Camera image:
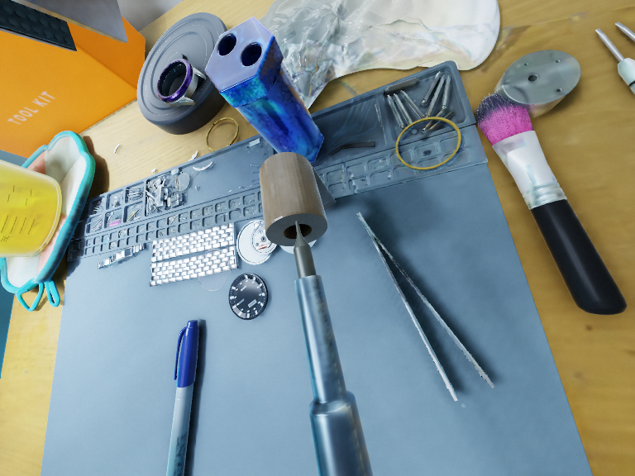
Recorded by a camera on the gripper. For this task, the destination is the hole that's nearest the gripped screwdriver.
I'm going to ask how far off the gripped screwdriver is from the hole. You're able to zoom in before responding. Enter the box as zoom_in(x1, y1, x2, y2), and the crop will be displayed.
zoom_in(210, 90, 420, 300)
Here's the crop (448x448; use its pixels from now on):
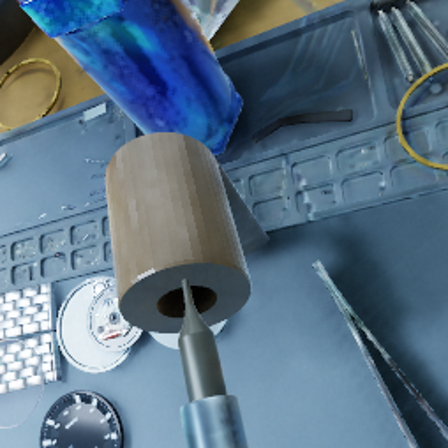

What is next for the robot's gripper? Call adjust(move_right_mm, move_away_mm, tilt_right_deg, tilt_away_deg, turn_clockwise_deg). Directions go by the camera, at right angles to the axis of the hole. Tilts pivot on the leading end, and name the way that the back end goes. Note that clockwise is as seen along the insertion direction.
adjust(-0.3, 9.6, 0, -6, 0)

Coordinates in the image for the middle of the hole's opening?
(187, 302)

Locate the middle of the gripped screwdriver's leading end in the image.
(184, 280)

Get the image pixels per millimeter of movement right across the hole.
5.9

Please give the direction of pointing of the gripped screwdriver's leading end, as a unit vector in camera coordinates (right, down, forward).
[-0.21, -0.91, 0.36]

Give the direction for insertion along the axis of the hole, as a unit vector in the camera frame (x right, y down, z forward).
[-0.21, -0.87, 0.45]

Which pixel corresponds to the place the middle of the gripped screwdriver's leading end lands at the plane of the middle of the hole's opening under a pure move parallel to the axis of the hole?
(183, 270)

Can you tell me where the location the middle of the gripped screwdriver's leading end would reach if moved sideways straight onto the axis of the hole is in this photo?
(188, 311)
